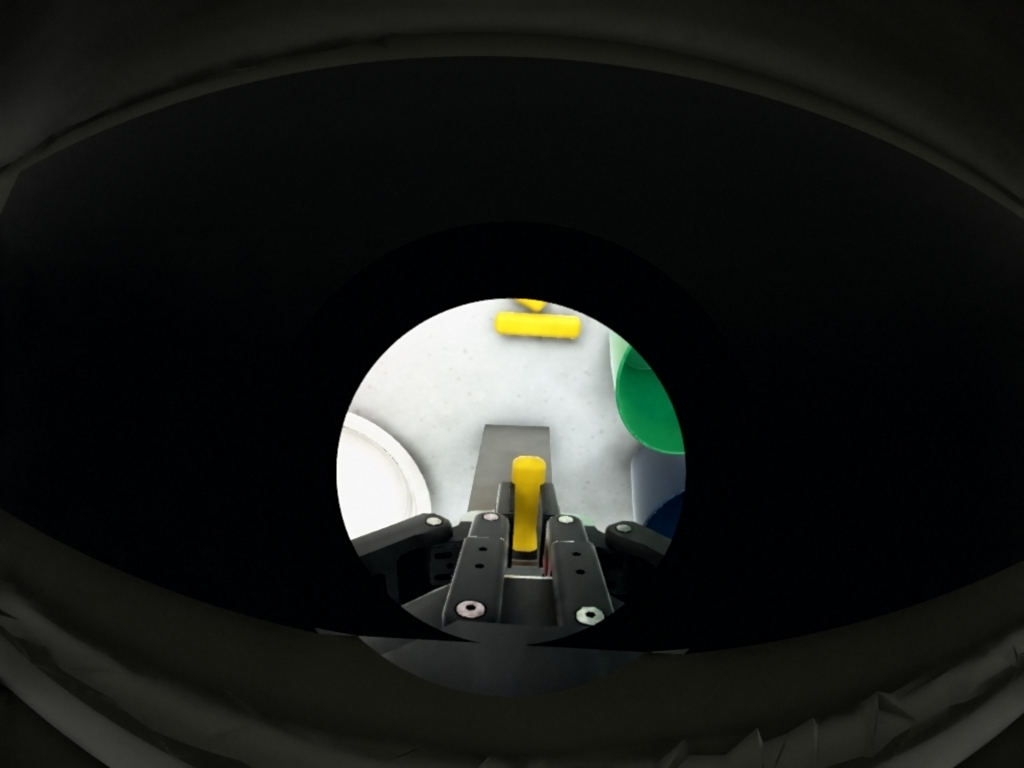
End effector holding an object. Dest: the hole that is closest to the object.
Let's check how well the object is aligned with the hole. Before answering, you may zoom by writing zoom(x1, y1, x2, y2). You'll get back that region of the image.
zoom(450, 450, 580, 580)
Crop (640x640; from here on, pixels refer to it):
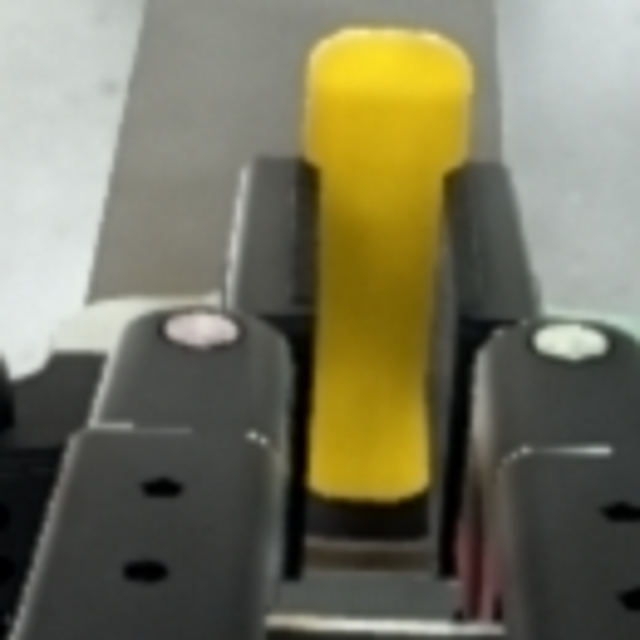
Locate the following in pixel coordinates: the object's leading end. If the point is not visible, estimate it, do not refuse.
(361, 482)
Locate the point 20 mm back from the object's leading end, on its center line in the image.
(375, 302)
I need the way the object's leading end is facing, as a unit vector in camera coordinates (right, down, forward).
[-0.05, 0.96, 0.27]
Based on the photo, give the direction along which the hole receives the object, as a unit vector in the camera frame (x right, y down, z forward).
[-0.02, 0.92, 0.40]
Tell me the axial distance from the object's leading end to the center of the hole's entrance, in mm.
4
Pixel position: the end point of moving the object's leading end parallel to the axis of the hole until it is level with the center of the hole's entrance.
(360, 510)
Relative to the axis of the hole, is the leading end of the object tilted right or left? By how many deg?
1 degree left
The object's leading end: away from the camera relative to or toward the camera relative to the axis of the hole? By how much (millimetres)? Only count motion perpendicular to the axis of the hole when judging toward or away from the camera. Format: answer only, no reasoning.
2 mm toward
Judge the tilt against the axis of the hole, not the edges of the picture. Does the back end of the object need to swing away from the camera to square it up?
No
